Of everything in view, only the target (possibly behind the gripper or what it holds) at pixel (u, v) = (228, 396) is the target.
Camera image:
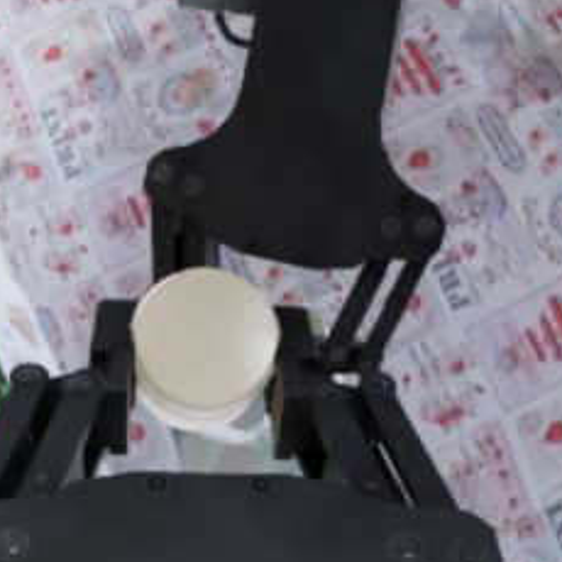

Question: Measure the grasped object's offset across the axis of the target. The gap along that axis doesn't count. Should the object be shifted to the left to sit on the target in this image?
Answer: No

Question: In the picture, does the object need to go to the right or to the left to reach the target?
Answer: It needs to go to the right.

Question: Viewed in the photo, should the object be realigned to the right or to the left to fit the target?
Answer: Right

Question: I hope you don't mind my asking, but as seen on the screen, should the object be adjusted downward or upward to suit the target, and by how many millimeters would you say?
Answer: Downward, 6.8 mm

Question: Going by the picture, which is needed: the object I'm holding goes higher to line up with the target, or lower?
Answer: lower

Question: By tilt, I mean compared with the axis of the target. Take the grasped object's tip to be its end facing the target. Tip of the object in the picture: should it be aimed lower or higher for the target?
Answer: higher

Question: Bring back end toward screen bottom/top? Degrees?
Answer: Toward screen bottom, 11°

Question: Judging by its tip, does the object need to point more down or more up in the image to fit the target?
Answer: up

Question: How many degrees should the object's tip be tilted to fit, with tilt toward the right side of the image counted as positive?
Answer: 15°

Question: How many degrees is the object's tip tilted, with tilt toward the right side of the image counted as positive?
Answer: -15°
